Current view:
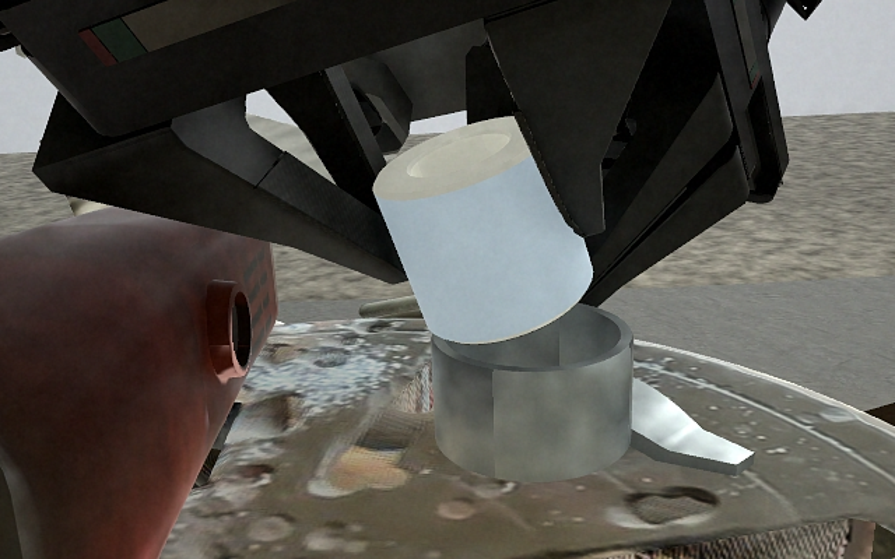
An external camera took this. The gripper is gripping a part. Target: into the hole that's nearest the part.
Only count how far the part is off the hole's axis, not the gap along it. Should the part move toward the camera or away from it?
toward

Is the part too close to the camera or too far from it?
Too far

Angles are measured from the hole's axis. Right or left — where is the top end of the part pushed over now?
It is pushed over to the left.

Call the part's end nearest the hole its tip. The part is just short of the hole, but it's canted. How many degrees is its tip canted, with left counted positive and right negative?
-16°

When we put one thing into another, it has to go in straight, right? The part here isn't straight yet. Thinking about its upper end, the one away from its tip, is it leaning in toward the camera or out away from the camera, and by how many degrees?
In toward the camera, 8 degrees.

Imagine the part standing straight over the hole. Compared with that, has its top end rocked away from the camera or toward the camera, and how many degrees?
Toward the camera, 8 degrees.

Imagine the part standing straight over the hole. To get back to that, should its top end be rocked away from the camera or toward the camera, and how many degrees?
Away from the camera, 8 degrees.

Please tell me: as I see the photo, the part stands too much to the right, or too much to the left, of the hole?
Too much to the left

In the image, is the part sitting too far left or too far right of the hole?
Left

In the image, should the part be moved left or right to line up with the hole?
Right
